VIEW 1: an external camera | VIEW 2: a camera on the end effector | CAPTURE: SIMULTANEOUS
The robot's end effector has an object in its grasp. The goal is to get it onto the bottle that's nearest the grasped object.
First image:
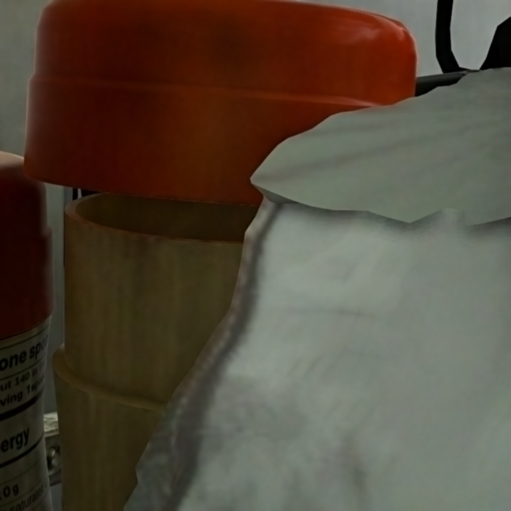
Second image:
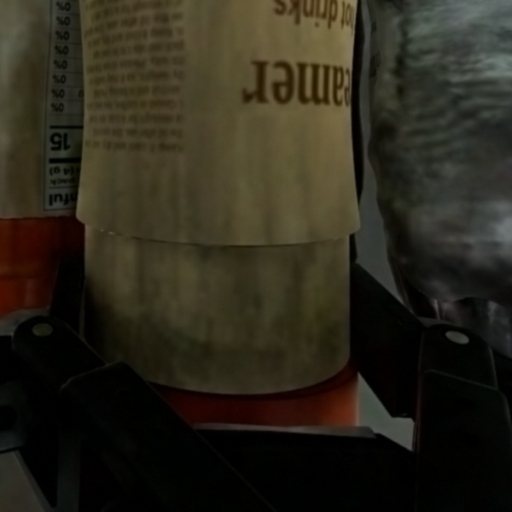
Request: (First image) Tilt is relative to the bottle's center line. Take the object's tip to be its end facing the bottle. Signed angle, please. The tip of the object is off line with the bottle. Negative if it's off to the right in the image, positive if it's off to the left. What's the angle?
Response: 2.1°
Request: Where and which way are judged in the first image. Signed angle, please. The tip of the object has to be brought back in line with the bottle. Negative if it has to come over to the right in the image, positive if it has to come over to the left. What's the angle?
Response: -2.1°
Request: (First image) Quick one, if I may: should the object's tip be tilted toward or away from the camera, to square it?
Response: Away
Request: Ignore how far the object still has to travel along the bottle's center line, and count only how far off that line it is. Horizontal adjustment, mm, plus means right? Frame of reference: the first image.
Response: 4.4 mm
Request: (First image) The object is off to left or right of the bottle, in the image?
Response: Left
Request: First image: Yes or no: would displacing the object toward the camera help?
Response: No
